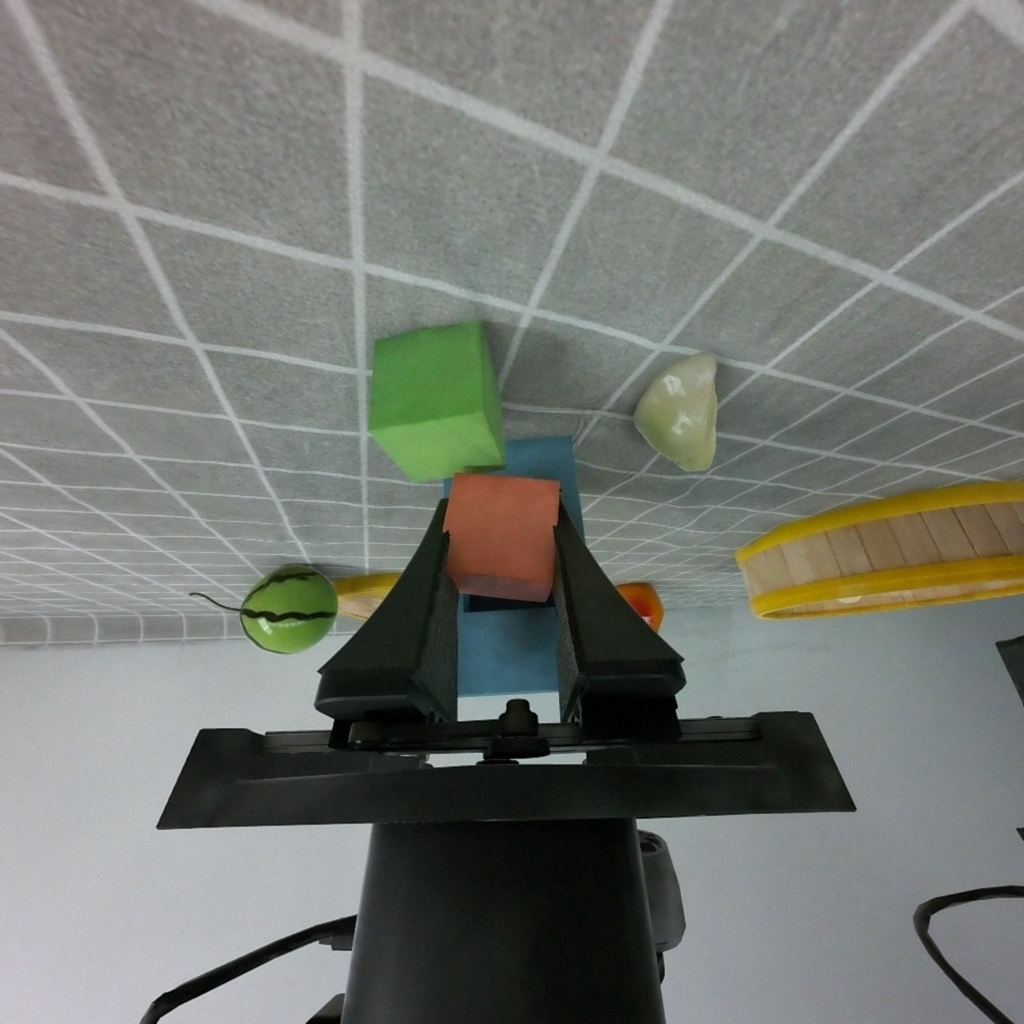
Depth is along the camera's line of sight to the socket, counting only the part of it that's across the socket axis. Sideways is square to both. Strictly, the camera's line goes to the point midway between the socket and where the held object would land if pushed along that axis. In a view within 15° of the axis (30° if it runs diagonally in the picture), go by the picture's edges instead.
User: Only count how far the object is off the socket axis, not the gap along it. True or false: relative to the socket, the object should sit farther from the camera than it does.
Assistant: False
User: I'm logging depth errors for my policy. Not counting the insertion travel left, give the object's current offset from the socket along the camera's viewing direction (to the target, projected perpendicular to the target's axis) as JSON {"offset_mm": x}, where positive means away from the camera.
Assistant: {"offset_mm": 2.4}
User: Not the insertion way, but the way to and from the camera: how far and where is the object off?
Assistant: 2.4 mm too far from the camera
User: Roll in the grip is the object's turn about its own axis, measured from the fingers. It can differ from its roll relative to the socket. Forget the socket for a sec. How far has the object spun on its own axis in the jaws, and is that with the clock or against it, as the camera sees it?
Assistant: 8 degrees with the clock
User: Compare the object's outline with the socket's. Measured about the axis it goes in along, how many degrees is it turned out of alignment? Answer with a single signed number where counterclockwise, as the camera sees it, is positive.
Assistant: -9 degrees
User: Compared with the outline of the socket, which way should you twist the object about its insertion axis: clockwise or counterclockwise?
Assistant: Twist it counterclockwise.
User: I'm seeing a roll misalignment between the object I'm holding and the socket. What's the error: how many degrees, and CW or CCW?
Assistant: 9° CW
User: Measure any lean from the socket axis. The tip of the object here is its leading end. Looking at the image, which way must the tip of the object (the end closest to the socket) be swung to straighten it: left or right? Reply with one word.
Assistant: right
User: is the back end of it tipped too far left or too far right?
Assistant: right
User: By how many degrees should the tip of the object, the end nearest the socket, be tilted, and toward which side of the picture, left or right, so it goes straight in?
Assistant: 6° to the right
